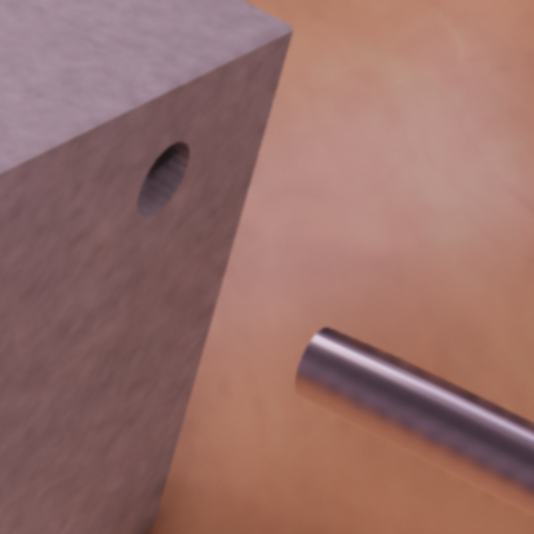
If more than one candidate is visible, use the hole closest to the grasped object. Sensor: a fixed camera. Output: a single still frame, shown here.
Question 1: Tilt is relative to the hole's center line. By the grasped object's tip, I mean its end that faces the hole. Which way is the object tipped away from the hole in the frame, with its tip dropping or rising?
dropping
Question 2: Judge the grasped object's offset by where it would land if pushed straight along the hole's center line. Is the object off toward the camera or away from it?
toward
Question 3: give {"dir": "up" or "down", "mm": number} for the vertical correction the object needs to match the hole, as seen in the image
{"dir": "up", "mm": 8.4}
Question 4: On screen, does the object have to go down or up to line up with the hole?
Up
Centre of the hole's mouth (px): [163, 179]
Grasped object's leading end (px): [313, 362]
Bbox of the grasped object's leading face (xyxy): [294, 326, 333, 397]
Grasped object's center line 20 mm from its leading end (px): [486, 440]
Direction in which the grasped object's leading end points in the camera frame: [-0.85, -0.32, 0.43]
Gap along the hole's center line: 27.0 mm
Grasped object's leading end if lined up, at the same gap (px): [366, 298]
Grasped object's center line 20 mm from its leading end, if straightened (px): [477, 461]
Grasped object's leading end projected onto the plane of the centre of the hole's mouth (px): [110, 238]
